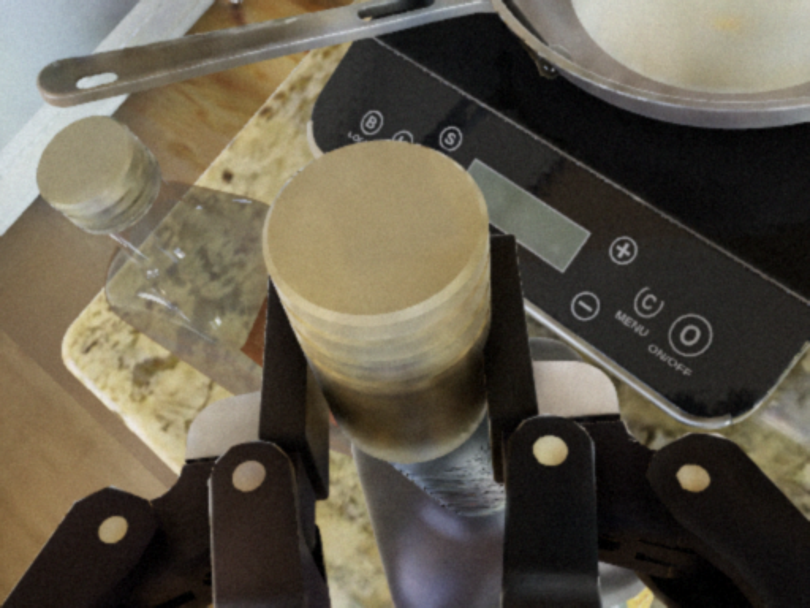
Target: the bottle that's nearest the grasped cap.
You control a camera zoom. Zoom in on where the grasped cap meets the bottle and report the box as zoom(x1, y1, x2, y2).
zoom(160, 150, 580, 570)
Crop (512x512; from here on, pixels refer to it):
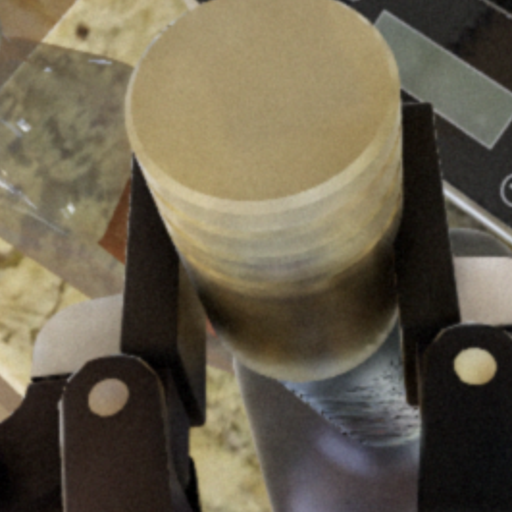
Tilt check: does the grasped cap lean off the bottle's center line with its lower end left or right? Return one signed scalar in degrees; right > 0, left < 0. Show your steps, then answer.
Lower end at (303, 288)
50 mm back along its center line: (261, 93)
If it were straight, that would be at (191, 153)
The difference has a component of 65.0 px right
At about 8.65 px/mm, that's 65.0 / 8.65 = 7.5 mm
Its back end leans asin(7.5 / 50) = 9° that way, so its lower end points left
Answer: -9
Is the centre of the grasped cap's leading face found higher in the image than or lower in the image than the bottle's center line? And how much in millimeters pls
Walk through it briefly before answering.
Lower end at (303, 288), bottle at (324, 306)
Gap along the axis ≈ 16.9 mm
Pushed straight on, it lands at (328, 318)
Its miss has a component of 12.3 px down in the image
Scale that way ≈ 5.81 px/mm
Offset = 12.3 / 5.81 = 2.1 mm
Answer: Lower, 2.1 mm
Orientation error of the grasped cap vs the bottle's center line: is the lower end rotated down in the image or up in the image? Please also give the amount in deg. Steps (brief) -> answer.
Lower end at (303, 288)
50 mm back along its center line: (261, 93)
If it were straight, that would be at (191, 153)
The difference has a component of 56.6 px up in the image
At about 8.12 px/mm, that's 56.6 / 8.12 = 7.0 mm
Its back end leans asin(7.0 / 50) = 8° that way, so its lower end points down in the image
Answer: Down, 8 degrees
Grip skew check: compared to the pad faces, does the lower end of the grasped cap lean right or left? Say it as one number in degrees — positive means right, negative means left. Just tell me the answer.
0
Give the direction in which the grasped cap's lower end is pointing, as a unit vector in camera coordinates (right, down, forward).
[0.10, 0.52, 0.85]
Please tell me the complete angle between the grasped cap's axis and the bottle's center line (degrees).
12 degrees
